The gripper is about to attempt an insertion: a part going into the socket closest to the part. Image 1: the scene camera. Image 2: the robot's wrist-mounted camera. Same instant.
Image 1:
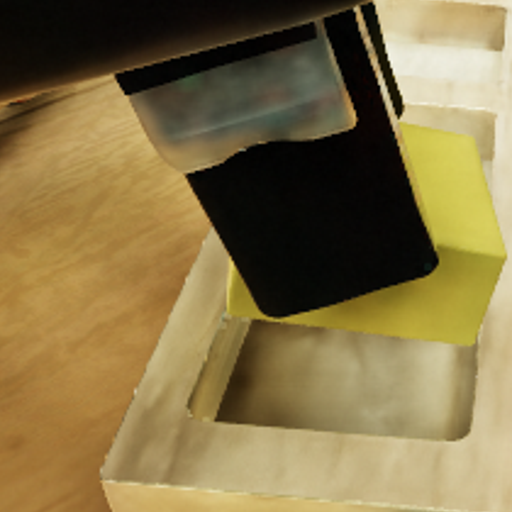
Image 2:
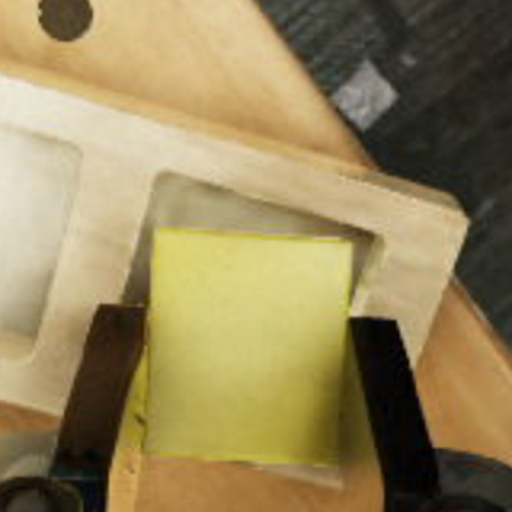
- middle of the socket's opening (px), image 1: (350, 333)
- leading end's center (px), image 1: (349, 265)
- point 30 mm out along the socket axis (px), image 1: (342, 157)
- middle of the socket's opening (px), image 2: (239, 310)
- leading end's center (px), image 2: (243, 336)
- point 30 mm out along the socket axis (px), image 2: (240, 377)
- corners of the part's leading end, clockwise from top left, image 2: (158, 225), (341, 237), (327, 444), (146, 434)
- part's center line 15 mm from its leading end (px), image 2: (246, 345)
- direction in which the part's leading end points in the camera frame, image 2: [-0.05, -0.08, 1.00]
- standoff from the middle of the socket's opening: 13.2 mm
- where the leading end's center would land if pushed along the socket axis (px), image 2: (243, 309)
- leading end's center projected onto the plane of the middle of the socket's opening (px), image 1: (351, 336)
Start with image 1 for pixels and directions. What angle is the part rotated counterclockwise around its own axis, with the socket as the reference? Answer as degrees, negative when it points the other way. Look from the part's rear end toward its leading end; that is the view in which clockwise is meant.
13.0
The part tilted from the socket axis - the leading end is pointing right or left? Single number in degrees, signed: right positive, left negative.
-14.3
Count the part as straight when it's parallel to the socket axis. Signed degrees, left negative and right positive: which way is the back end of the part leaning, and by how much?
+14.3°
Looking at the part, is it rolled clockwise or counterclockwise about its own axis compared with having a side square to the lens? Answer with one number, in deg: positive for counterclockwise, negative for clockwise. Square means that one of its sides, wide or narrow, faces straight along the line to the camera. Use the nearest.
13.0
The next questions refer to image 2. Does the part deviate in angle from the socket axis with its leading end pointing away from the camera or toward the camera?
away
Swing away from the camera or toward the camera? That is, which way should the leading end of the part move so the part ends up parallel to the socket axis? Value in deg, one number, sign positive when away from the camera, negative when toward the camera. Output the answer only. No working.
-14.2
